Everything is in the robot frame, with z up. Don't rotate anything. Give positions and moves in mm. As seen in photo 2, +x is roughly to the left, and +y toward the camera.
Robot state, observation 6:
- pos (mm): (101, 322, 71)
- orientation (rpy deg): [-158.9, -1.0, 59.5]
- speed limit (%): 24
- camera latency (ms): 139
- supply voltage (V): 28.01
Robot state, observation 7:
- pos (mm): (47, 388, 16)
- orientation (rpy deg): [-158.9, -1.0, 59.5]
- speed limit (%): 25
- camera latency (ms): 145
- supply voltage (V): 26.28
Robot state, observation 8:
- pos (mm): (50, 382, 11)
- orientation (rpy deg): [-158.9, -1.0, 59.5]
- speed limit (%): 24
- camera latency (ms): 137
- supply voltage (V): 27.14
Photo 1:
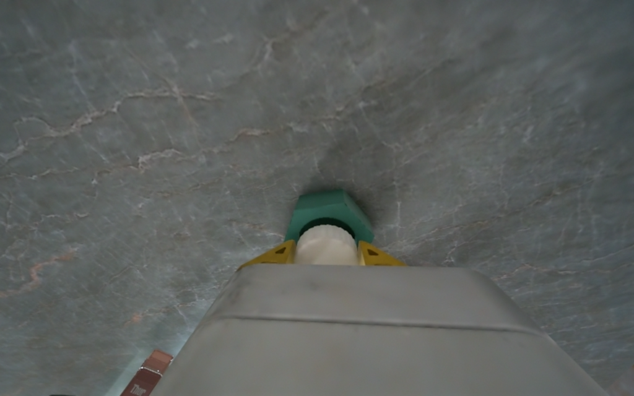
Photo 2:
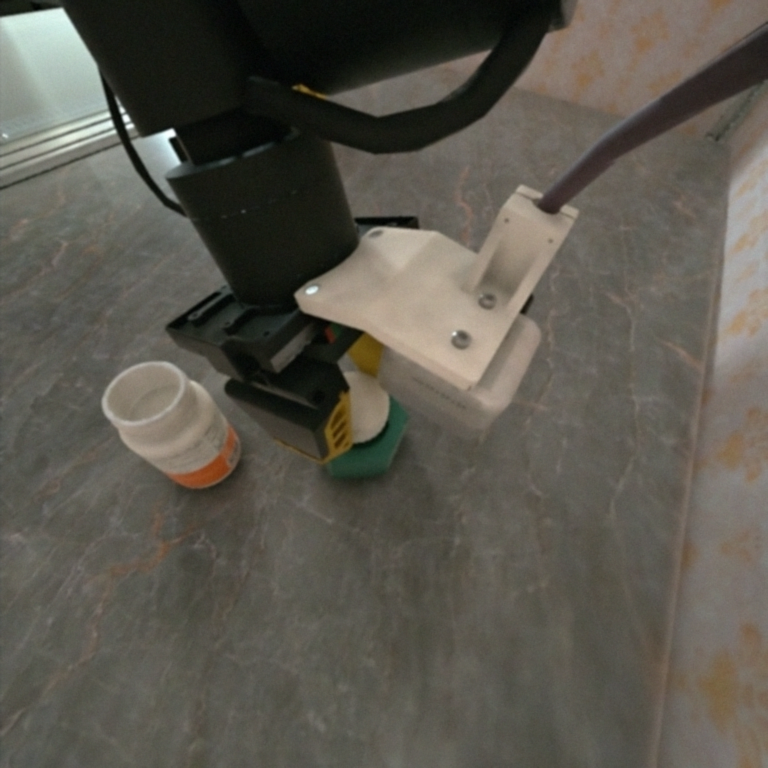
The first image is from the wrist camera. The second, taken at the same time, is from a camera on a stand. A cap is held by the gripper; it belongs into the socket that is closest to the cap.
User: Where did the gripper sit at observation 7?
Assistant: (47, 388, 16)

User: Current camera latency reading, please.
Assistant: 137 ms

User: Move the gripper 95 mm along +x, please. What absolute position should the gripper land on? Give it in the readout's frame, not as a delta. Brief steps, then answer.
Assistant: Now at (50, 382, 11)
Move by (95, 0, 0)
x: 50 + 95 = 145
y: 382 + 0 = 382
z: 11 + 0 = 11
Answer: (145, 382, 11)
